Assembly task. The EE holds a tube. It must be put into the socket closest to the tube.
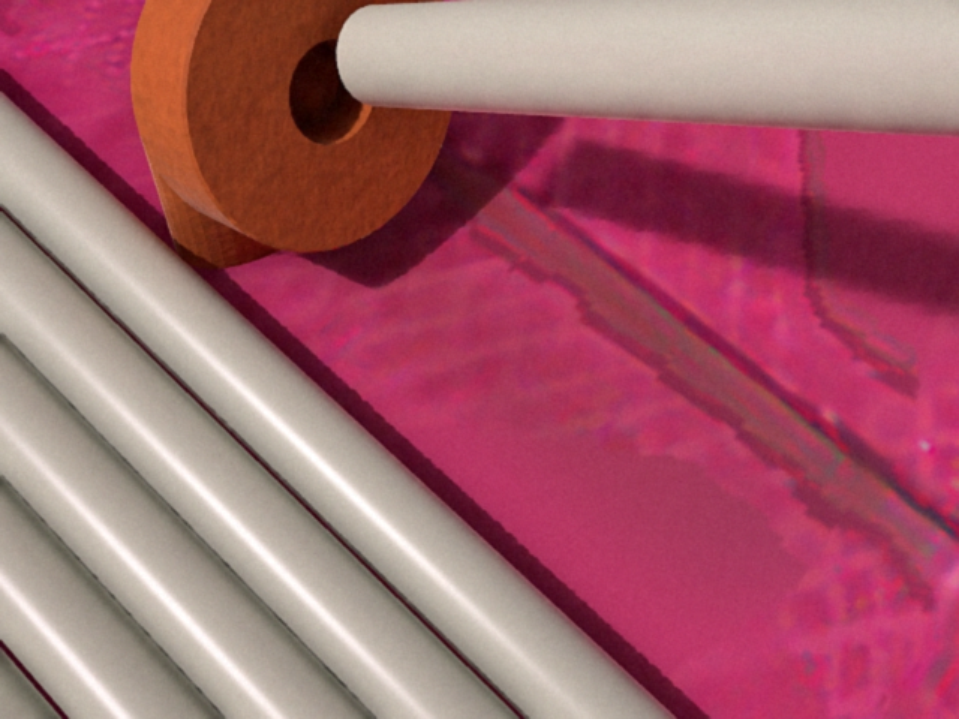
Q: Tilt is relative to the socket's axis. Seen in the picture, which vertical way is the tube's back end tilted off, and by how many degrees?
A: Up, 9°
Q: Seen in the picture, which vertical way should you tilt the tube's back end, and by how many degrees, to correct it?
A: Down, 9°
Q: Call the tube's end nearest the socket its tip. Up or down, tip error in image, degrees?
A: Down 9°
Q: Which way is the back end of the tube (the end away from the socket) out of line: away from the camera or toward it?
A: Toward it
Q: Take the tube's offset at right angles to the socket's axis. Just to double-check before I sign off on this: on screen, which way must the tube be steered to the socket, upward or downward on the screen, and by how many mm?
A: Downward, 8 mm
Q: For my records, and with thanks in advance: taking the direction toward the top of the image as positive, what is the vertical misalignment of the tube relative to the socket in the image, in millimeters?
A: +8 mm
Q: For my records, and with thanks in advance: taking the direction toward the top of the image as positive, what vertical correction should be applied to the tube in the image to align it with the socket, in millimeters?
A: -8 mm
